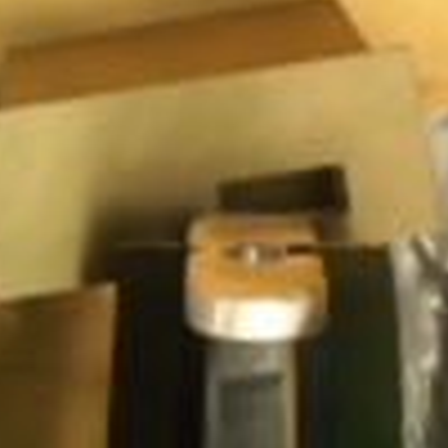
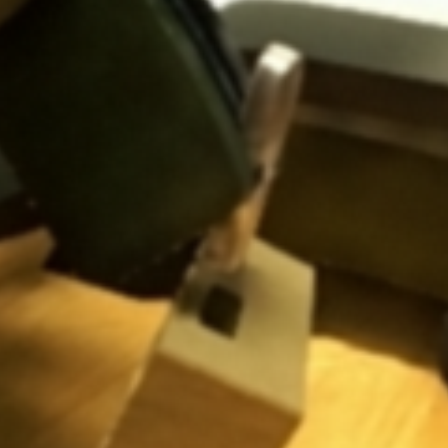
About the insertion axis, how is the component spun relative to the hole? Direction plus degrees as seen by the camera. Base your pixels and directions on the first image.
CW 10°
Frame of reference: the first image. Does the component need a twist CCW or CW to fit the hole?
It needs a 10° twist CCW.
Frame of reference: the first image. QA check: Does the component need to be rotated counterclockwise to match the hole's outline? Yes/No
Yes
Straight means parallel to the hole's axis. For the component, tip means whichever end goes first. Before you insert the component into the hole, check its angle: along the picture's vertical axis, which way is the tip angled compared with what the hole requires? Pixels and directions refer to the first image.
Up
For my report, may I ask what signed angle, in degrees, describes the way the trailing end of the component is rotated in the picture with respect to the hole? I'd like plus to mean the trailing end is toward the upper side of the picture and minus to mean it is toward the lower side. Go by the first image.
-11°
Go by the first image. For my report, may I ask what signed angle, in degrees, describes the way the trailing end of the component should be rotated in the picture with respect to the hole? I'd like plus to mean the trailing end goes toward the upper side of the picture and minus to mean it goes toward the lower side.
+11°
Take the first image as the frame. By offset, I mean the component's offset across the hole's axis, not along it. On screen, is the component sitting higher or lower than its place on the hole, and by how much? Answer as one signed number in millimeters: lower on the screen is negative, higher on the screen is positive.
-3 mm
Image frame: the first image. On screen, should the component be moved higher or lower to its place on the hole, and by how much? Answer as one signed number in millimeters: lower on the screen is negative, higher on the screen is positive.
+3 mm
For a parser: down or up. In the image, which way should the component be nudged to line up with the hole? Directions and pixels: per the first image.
up
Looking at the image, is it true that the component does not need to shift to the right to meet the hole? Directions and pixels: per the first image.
No
